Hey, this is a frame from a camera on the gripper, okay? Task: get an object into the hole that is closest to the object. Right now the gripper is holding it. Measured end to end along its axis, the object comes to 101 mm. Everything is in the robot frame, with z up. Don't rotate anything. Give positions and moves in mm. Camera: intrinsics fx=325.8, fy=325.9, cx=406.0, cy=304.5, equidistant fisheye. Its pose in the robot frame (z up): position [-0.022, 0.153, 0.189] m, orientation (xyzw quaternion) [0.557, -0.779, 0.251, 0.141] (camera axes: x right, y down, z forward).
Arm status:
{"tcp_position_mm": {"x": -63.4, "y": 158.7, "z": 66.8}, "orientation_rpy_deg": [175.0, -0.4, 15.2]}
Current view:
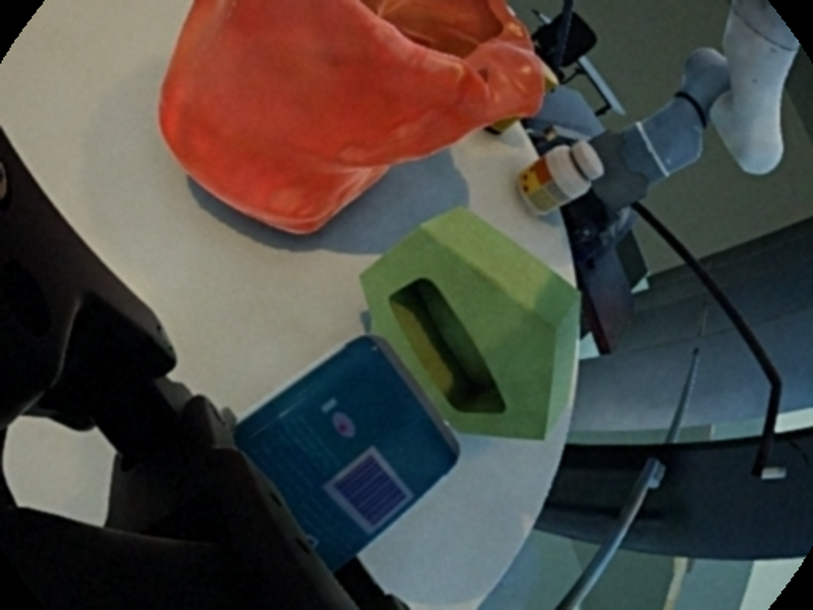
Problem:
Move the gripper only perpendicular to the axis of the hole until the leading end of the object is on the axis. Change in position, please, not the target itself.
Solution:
{"x": 1.3, "y": 0.3, "z": -4.1}
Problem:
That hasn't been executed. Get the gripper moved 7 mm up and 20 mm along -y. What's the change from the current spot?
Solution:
{"x": 0.0, "y": -20.0, "z": 7.0}
